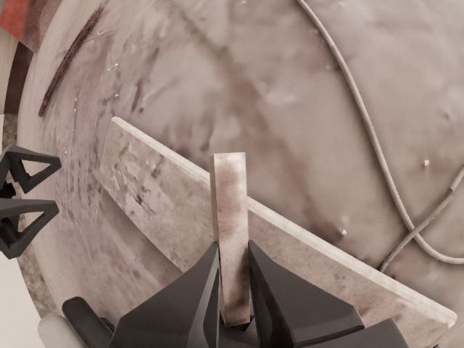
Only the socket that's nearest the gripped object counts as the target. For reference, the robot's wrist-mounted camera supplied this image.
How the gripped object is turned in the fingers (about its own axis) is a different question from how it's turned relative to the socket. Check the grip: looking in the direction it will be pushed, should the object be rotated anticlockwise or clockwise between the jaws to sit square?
It should be rotated clockwise between the jaws.
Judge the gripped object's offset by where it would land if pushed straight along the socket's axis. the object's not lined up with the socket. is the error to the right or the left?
to the left
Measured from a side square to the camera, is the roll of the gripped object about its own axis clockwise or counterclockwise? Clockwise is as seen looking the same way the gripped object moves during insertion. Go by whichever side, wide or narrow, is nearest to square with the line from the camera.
counterclockwise
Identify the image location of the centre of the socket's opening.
(238, 320)
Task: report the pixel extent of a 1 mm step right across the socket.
1.5
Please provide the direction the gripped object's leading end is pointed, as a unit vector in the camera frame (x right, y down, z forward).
[0.05, 1.00, 0.06]
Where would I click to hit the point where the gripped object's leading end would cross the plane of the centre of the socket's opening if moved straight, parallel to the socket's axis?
(234, 320)
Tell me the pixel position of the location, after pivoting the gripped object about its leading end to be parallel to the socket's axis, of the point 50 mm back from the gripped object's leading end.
(233, 254)
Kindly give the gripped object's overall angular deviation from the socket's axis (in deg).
1.4°
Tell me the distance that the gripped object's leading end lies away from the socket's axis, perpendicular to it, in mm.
2.1 mm
